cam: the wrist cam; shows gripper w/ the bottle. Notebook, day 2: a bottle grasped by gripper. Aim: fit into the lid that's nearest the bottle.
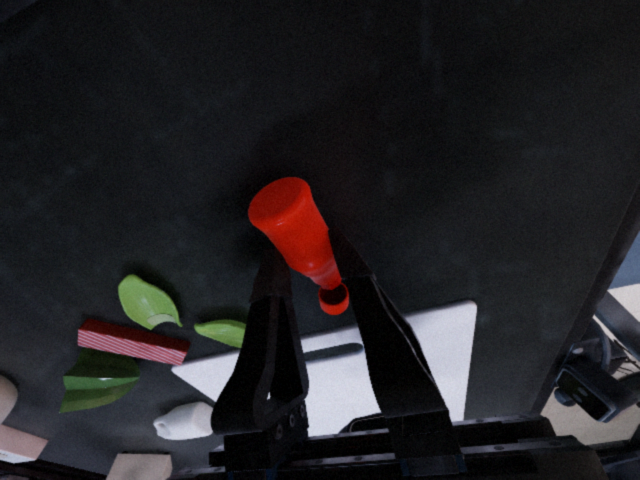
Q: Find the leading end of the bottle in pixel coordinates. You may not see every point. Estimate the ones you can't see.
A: (330, 279)
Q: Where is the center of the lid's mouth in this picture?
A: (333, 292)
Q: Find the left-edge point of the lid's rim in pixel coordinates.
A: (320, 294)
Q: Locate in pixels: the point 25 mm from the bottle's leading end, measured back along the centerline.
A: (315, 256)
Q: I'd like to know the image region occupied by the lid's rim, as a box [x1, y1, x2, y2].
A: [320, 282, 346, 304]
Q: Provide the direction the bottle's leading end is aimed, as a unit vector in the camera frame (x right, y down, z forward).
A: [0.37, 0.61, 0.70]
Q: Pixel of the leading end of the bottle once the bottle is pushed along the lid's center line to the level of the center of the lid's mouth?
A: (332, 291)
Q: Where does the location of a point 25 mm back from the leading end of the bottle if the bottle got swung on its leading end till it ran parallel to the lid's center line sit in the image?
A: (327, 252)
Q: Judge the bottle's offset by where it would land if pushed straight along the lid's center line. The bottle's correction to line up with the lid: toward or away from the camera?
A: Toward
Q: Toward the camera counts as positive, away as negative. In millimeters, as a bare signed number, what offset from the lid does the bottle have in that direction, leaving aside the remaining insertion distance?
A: -1.4
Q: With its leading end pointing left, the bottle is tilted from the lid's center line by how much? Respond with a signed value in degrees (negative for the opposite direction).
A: -16
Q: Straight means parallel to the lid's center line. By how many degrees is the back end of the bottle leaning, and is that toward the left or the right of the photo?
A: 16°, toward the left.
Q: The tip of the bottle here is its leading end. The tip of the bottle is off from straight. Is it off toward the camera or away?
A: away
